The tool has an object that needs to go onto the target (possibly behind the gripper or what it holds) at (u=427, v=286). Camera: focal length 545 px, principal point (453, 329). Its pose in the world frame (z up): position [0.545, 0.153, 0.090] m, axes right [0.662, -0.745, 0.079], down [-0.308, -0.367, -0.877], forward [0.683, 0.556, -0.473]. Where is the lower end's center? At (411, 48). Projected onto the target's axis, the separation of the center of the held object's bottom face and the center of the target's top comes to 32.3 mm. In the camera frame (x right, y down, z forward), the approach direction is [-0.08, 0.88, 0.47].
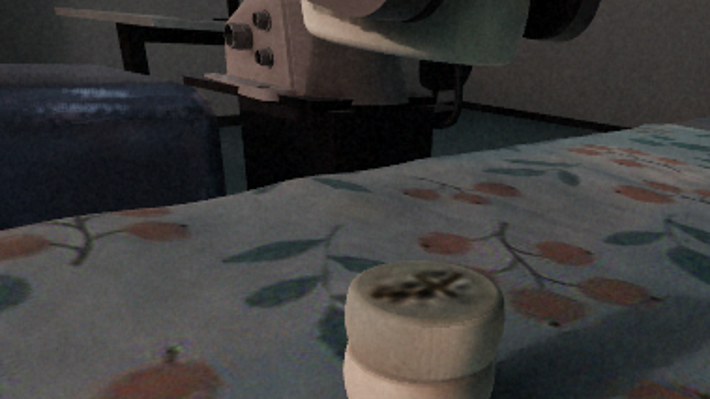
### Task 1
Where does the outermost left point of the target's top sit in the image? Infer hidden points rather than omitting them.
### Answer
(347, 282)
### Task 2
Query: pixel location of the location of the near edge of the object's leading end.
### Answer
(407, 58)
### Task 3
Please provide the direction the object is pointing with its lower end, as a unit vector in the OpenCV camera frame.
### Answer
[-0.14, 0.85, 0.51]
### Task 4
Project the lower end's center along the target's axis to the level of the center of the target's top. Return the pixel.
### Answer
(402, 301)
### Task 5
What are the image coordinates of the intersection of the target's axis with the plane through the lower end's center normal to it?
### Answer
(441, 50)
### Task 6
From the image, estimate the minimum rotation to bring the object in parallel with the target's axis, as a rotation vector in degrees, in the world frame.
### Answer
[-4, 0, 0]
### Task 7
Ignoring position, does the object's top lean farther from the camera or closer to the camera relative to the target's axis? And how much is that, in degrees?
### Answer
closer, 3 degrees
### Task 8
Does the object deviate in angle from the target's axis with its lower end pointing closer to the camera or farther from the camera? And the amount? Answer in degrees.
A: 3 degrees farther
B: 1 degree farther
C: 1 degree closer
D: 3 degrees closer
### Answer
A
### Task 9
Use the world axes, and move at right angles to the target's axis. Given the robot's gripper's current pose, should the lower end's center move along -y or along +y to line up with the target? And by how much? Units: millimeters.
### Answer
+y, 1.4 mm
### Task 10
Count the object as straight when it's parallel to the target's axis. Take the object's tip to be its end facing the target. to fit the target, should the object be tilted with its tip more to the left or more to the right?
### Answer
right
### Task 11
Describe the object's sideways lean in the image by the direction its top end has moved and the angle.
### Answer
Right, 3°
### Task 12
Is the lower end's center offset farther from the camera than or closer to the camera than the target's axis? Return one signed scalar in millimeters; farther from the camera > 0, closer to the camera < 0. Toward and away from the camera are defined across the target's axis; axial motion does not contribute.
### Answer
-5.7
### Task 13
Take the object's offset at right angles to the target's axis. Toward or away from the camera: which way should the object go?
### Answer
Away from the camera
